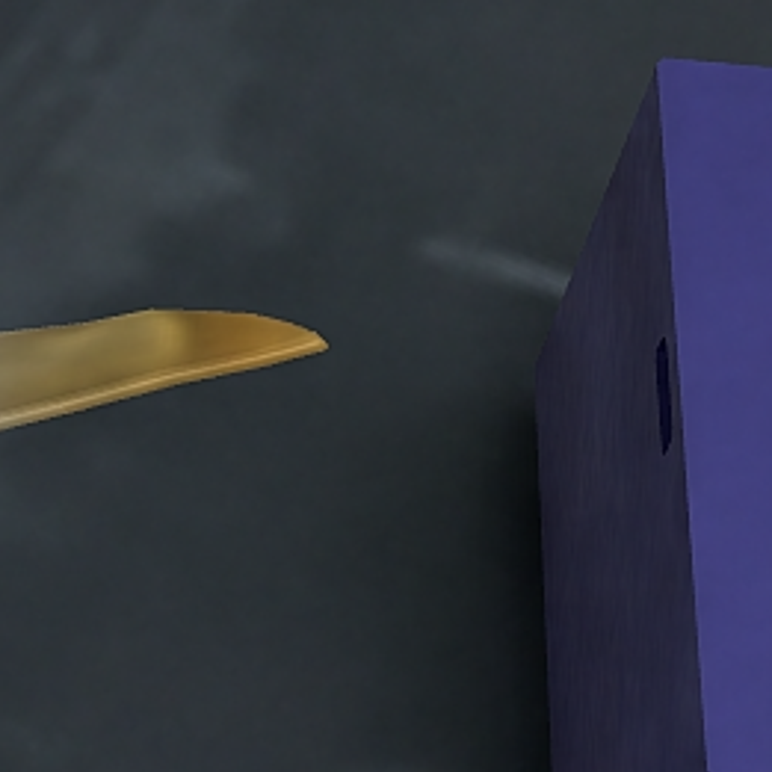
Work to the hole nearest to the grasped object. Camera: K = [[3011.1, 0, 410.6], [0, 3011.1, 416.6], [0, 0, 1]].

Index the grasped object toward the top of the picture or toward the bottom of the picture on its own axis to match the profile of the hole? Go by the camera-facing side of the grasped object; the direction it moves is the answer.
Down
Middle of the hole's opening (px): (664, 394)
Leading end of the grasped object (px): (327, 338)
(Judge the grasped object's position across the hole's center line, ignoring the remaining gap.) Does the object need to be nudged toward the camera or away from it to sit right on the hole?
Away from it
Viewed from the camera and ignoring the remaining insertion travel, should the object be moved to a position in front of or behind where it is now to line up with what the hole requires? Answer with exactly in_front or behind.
behind
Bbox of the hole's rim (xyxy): [655, 336, 672, 454]
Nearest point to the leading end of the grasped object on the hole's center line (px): (312, 368)
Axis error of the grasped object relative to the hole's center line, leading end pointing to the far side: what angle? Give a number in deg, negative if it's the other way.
-7
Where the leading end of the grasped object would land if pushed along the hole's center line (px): (692, 365)
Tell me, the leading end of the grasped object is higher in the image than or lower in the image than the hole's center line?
Higher
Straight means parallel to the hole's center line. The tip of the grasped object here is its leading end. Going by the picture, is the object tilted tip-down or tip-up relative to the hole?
tip-up
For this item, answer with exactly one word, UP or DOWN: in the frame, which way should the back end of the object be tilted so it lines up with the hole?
UP
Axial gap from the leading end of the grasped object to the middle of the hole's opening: 27.8 mm
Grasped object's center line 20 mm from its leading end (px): (57, 356)
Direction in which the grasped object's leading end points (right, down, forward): [1.00, -0.07, 0.04]
